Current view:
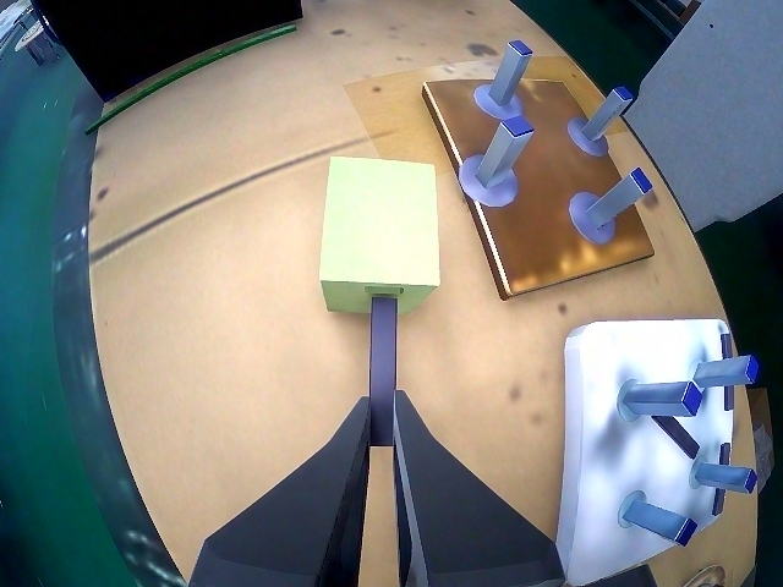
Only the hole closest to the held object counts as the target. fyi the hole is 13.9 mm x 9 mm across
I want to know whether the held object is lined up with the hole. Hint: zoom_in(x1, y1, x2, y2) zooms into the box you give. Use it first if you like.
zoom_in(270, 240, 430, 400)
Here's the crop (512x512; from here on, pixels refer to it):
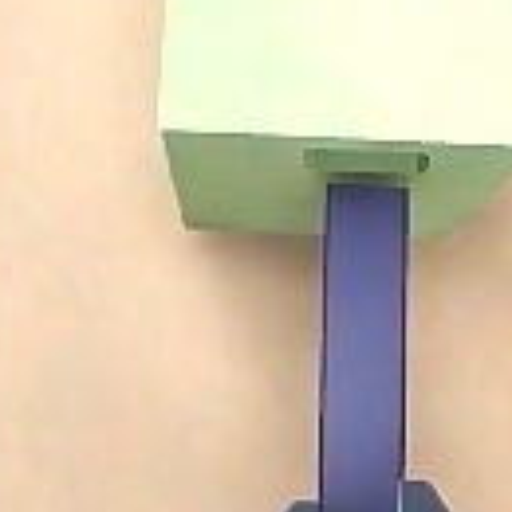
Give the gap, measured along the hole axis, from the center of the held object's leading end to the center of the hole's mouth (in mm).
1.2 mm
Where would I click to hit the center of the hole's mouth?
(366, 161)
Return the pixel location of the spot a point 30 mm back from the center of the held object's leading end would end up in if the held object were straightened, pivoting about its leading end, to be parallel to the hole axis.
(364, 456)
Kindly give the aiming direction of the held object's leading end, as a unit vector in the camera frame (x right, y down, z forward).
[0.02, -0.97, 0.25]
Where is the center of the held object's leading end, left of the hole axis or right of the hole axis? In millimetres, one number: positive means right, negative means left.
0.2
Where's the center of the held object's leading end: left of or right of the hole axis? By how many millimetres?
right, 0.2 mm
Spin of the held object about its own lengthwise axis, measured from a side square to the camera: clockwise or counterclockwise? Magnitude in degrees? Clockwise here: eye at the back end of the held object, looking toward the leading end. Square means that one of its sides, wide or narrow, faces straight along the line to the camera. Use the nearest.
clockwise, 6 degrees
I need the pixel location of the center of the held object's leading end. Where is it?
(368, 184)
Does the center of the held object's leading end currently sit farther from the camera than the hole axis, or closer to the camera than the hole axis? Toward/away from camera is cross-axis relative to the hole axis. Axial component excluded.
farther
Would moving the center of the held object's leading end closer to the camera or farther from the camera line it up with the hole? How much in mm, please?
closer, 5.4 mm
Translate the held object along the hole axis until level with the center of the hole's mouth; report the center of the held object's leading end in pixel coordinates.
(368, 174)
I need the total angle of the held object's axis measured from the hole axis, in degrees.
1 degree
